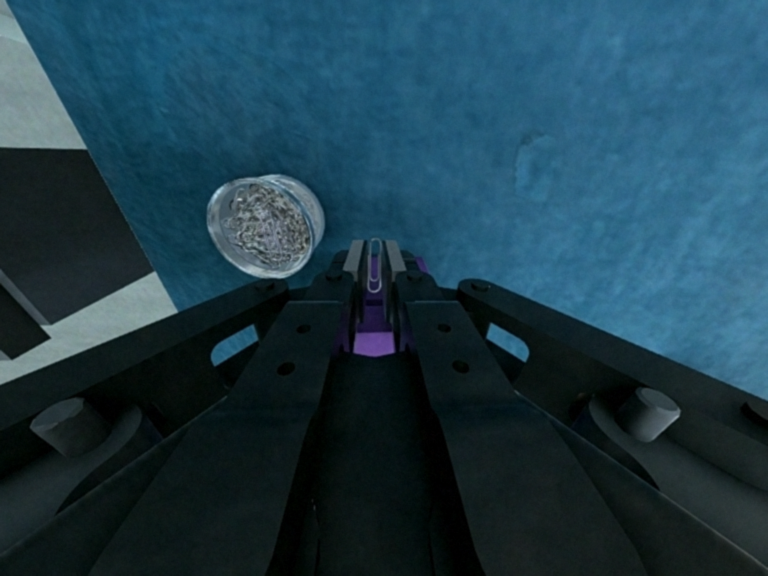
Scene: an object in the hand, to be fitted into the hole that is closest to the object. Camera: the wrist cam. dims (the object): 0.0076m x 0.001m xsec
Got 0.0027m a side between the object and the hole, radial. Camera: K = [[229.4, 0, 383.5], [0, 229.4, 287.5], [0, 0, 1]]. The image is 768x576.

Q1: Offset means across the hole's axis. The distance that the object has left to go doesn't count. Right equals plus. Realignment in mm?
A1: -1.9 mm
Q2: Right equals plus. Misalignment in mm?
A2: 1.9 mm
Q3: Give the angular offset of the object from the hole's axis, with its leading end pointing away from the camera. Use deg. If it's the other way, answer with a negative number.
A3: -9
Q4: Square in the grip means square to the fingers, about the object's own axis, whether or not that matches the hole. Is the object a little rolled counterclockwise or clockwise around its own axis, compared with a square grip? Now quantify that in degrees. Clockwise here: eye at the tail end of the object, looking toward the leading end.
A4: Can't tell exactly from this view: probably between 1 deg counterclockwise and 32 deg counterclockwise. A closer look or another angle would help.
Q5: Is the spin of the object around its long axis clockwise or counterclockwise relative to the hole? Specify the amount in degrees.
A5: Hard to tell from this view: probably between 8 deg clockwise and 23 deg counterclockwise. A closer look or another angle would help.
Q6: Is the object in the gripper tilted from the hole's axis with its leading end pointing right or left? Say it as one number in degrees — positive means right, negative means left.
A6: -1
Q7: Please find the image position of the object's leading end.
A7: (374, 292)
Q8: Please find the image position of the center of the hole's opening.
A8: (371, 302)
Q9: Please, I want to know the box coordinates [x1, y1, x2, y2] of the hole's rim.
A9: [358, 299, 383, 306]
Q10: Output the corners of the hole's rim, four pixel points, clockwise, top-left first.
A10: (359, 299), (382, 299), (383, 305), (358, 306)
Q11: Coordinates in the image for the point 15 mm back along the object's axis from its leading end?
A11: (374, 265)
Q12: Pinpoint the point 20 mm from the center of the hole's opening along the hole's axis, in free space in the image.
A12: (370, 269)
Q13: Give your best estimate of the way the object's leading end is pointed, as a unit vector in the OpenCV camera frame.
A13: [-0.02, 0.93, 0.36]
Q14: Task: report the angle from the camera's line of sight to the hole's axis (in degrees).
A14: 56
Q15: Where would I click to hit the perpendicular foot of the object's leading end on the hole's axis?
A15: (370, 292)
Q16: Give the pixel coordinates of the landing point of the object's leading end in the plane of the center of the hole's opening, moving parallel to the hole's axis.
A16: (374, 302)
